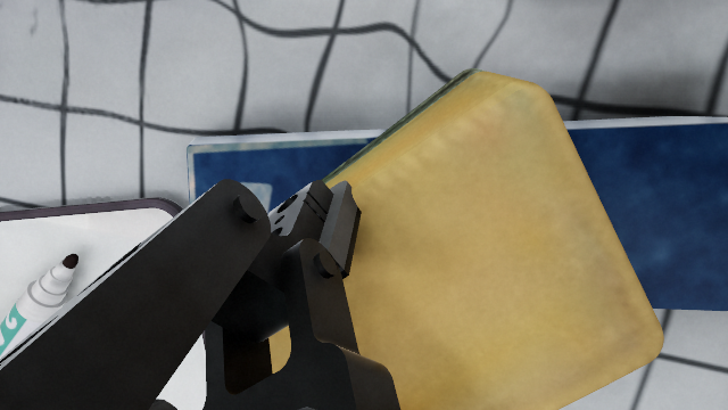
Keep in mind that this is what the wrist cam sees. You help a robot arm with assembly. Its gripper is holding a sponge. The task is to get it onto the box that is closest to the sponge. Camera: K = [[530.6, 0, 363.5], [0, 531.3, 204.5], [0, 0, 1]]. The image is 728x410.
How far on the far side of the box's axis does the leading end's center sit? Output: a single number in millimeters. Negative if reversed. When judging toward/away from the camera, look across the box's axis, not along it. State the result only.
15.5
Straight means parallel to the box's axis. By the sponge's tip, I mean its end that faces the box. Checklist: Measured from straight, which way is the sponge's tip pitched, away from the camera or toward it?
The tip is pitched 6° toward the camera.
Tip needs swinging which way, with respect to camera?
Away from the camera.
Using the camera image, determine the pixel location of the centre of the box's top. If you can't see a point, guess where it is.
(458, 220)
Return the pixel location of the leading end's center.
(402, 265)
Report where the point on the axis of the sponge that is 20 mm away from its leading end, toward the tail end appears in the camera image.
(392, 296)
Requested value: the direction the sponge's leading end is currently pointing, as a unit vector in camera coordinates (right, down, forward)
[0.20, -0.32, 0.93]
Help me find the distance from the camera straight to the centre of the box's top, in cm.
16.9 cm
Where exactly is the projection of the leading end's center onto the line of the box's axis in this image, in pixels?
(457, 228)
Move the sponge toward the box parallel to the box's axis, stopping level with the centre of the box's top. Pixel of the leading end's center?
(405, 256)
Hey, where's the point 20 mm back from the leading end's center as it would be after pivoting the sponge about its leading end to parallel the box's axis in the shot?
(393, 289)
